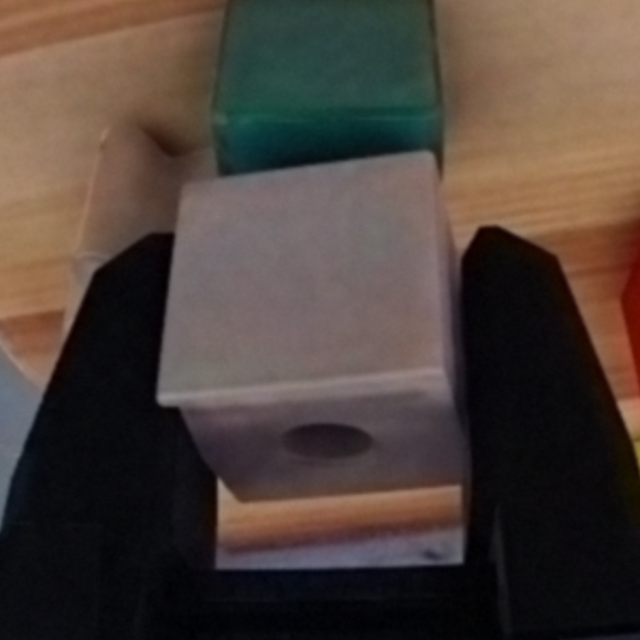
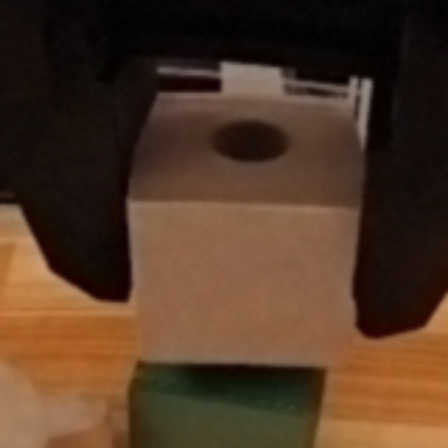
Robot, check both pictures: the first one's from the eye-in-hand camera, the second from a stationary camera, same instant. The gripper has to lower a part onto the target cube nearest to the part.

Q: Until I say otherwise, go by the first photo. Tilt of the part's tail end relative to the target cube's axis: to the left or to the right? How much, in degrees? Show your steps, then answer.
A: Leading end at [330, 236]
20 mm back along its center line: [329, 377]
If it were straight, that would be at [330, 367]
The difference has a component of 1.3 px to the left
At about 8.78 px/mm, that's 1.3 / 8.78 = 0.1 mm
Its tail end leans asin(0.1 / 20) = 0° that way
Final answer: 0°
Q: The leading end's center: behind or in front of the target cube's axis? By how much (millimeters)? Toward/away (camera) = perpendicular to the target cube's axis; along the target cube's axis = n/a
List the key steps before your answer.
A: The first photo: leading end at [330, 236], target cube at [330, 199]
The second photo: leading end at [243, 300], target cube at [238, 338]
Let g be the gap along the axis, d the offset away from the first photo's camera, and s the offset to the right in the first photo
s ≈ 0.1 mm
In the first photo it looks 4.5 mm out along the axis: 0.72 g + 0.7 d = 4.5
In the second photo it looks 6.1 mm out along the axis: 0.78 g - 0.61 d - 0.1 s = 6.1
Solving: g = 7.1 mm, d = -0.9 mm
Final answer: 0.9 mm in front
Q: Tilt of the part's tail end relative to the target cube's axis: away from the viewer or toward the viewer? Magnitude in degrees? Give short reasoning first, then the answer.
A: If it were straight, the part would be seen about 48° from end-on
It's seen about 54° from end-on
Its tail end leans 54 - 48 = 6° away from the viewer, so its leading end points toward the viewer
Final answer: 6° away
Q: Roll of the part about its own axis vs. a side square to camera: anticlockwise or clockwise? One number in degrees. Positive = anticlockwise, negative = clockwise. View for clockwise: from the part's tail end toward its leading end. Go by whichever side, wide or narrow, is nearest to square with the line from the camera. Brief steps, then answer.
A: Across its leading end, its midline runs from [216, 249] to [450, 221]
Square to the camera, that would run from [210, 233] to [451, 238]
So it's rolled about 13° anticlockwise
Final answer: 13
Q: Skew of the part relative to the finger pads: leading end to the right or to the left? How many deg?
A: 0°
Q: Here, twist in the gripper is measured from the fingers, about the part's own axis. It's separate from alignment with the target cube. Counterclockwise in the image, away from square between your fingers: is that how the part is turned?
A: Yes
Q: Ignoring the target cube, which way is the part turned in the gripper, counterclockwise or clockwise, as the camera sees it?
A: It's turned counterclockwise in the gripper.
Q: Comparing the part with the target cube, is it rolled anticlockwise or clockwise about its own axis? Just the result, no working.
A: anticlockwise
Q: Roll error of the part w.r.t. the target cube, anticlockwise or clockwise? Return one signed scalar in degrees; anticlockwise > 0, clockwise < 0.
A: 10
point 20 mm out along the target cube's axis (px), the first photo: [329, 322]
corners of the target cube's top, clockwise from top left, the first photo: [207, 117], [445, 111], [437, 270], [233, 275]
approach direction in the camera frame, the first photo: [-0.07, -0.73, 0.68]
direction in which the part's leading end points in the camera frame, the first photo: [-0.05, -0.80, 0.60]
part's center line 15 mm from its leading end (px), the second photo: [246, 224]
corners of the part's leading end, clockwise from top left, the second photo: [149, 241], [333, 247], [348, 371], [138, 365]
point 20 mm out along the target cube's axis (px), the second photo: [246, 233]
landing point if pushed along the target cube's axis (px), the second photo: [240, 335]
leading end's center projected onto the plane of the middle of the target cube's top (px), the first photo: [331, 195]
